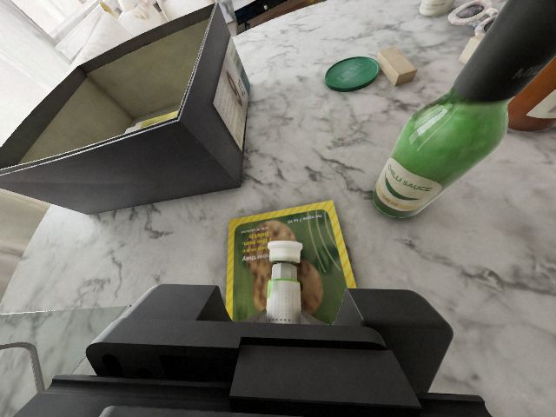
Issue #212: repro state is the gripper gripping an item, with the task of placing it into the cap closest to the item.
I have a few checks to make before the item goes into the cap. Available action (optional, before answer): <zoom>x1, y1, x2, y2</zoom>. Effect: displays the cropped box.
<zoom>230, 220, 330, 320</zoom>
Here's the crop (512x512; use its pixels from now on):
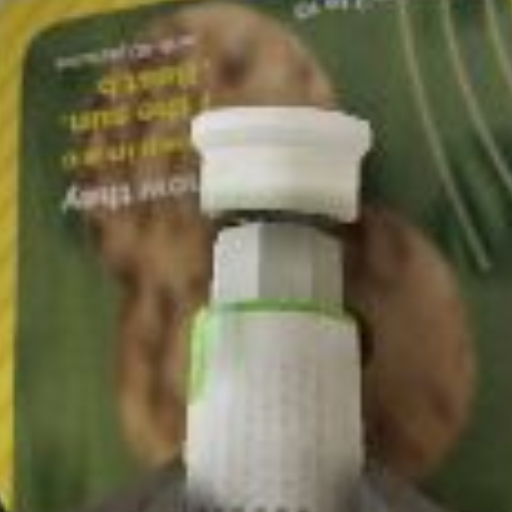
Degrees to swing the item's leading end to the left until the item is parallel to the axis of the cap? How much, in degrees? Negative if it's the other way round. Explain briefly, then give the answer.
Leading end at (276, 244)
30 mm back along its center line: (273, 426)
If it were straight, that would be at (271, 427)
The difference has a component of 2.2 px to the right
At about 5.92 px/mm, that's 2.2 / 5.92 = 0.4 mm
Its rear end leans asin(0.4 / 30) = 1° that way, so its leading end points to the left
Final answer: -1
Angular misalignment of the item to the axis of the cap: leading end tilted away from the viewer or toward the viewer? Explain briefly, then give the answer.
If it were straight, the item would be seen about 87° from end-on
It's seen about 71° from end-on
Its rear end leans 87 - 71 = 16° toward the viewer, so its leading end points away from the viewer
Final answer: away
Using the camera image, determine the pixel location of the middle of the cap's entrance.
(278, 216)
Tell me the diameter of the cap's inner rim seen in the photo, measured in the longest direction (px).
136
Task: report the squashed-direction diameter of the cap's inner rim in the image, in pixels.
13
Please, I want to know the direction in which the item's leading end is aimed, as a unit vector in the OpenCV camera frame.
[0.04, -0.78, 0.62]
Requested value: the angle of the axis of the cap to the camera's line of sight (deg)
85
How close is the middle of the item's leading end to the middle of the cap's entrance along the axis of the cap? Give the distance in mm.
4.6 mm
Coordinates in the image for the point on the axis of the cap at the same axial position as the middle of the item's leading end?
(278, 243)
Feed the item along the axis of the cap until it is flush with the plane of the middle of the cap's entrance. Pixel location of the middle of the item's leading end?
(277, 218)
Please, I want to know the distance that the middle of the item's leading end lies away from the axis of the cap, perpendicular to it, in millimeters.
3.8
